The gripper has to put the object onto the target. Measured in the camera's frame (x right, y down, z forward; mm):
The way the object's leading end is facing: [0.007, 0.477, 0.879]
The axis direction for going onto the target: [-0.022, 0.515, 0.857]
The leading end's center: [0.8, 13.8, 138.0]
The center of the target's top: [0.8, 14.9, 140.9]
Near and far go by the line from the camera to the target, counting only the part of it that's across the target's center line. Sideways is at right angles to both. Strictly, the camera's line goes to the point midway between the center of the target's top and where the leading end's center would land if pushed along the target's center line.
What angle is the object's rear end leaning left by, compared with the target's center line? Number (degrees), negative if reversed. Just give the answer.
2
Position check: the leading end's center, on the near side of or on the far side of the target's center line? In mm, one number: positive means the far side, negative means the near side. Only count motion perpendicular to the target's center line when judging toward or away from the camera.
-0.5
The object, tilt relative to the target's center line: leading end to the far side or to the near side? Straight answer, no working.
far side
